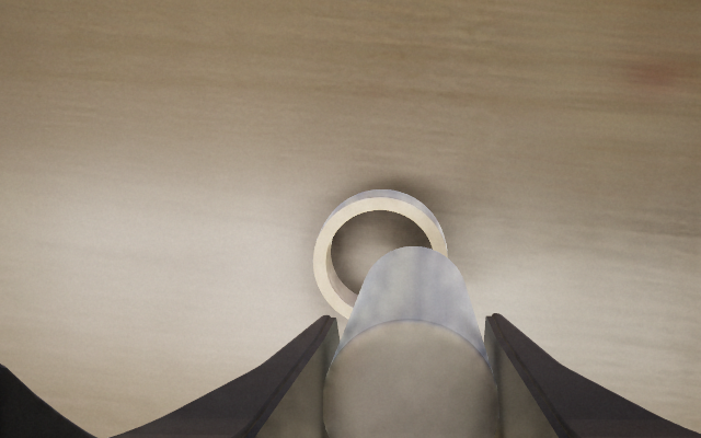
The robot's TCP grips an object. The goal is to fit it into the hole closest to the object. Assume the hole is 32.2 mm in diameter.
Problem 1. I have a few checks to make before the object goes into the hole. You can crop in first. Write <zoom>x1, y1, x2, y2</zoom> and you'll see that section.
<zoom>240, 88, 590, 438</zoom>
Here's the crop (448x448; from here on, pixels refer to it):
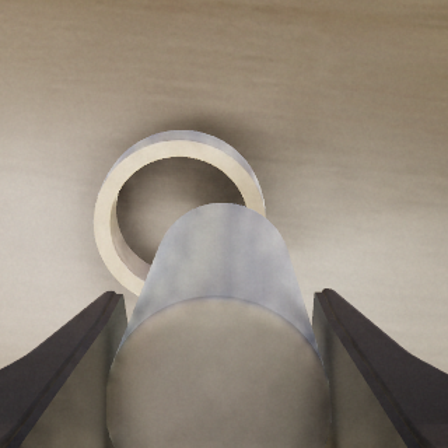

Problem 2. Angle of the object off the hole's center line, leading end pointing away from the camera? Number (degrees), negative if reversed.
5

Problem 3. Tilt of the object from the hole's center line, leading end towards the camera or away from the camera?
Away

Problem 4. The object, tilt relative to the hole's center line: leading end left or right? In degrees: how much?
1 degree right

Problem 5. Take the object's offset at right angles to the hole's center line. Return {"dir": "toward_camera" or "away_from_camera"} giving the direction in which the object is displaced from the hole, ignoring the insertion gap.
{"dir": "away_from_camera"}
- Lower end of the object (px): (222, 268)
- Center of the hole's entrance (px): (179, 224)
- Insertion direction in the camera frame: [0.07, -0.20, 0.98]
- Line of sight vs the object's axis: 12 degrees

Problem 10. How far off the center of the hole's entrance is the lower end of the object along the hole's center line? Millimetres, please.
Can't tell exactly from nearly end-on: about 14 to 38 mm. A side view would help.
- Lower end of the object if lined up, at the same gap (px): (176, 245)
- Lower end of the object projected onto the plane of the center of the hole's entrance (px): (222, 246)
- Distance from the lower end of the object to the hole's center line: 11.3 mm
